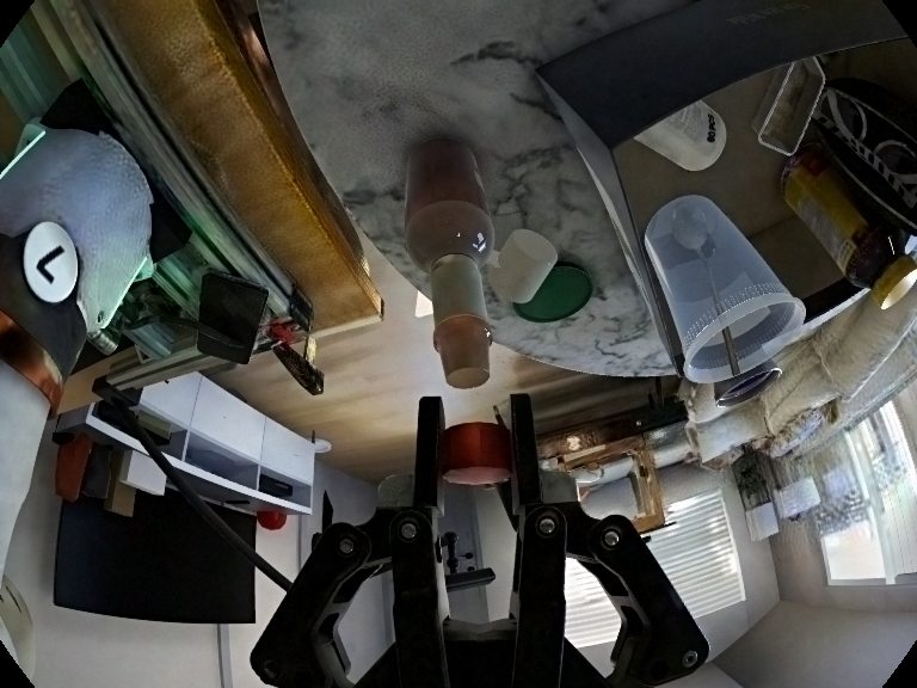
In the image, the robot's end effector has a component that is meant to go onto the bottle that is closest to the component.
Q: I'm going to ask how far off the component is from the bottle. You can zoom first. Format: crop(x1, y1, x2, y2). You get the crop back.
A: crop(390, 260, 600, 470)
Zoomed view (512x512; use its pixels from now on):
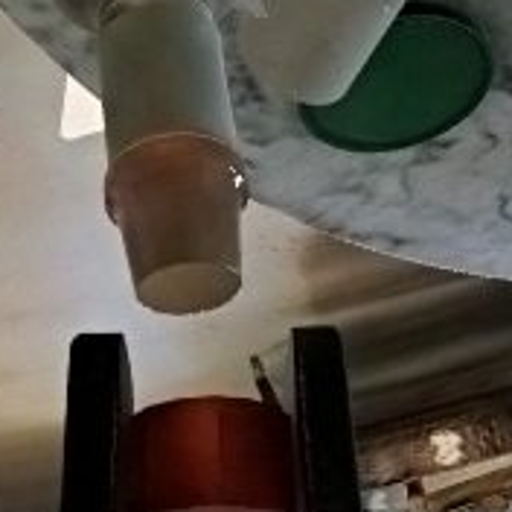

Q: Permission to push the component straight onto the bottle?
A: No. Tilt the component's tail end 5 degrees right, pivoting on its leading end. Move the component 11 mm to the far side. Then push it straight on.
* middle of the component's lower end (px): (208, 429)
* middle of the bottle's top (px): (189, 290)
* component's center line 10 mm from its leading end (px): (210, 496)
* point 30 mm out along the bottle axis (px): (209, 461)
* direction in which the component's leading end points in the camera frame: [0.00, -0.82, 0.58]
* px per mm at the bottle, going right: 6.0
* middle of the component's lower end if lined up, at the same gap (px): (208, 454)
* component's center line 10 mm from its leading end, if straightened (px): (216, 496)
